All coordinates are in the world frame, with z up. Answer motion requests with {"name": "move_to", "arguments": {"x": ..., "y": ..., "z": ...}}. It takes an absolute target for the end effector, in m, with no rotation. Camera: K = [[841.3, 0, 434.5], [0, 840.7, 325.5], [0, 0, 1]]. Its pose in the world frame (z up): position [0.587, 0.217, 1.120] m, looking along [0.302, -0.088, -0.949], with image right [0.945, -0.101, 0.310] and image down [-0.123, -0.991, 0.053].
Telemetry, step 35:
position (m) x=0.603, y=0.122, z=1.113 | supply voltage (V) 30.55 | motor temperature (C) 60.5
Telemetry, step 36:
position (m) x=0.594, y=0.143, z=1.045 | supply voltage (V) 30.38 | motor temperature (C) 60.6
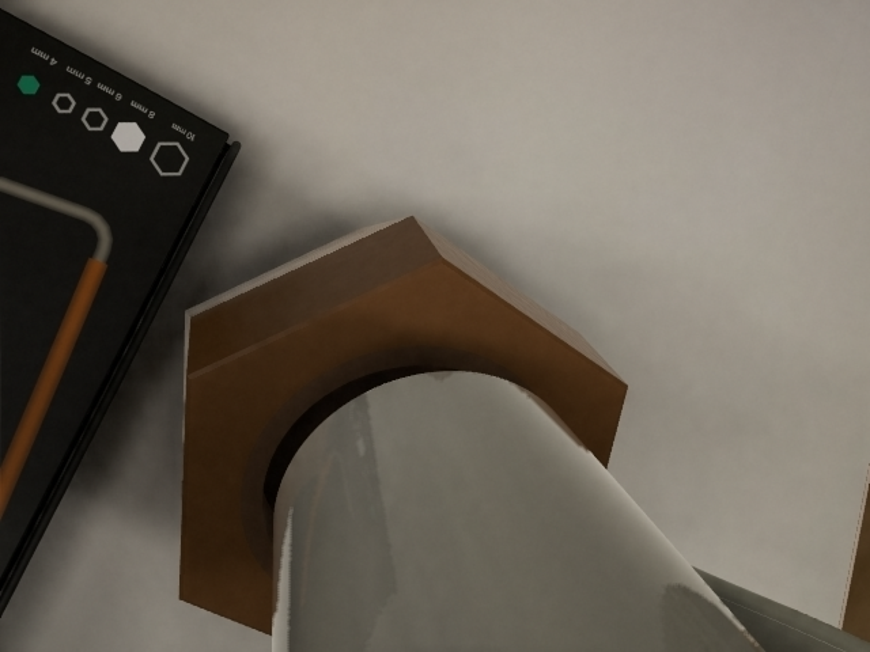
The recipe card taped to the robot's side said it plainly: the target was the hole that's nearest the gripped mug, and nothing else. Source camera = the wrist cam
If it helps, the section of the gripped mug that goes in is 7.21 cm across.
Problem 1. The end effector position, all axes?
x=0.594, y=0.143, z=1.045
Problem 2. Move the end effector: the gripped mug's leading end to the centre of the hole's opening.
{"name": "move_to", "arguments": {"x": 0.596, "y": 0.139, "z": 1.015}}
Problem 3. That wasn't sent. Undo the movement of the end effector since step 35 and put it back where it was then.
{"name": "move_to", "arguments": {"x": 0.603, "y": 0.122, "z": 1.113}}
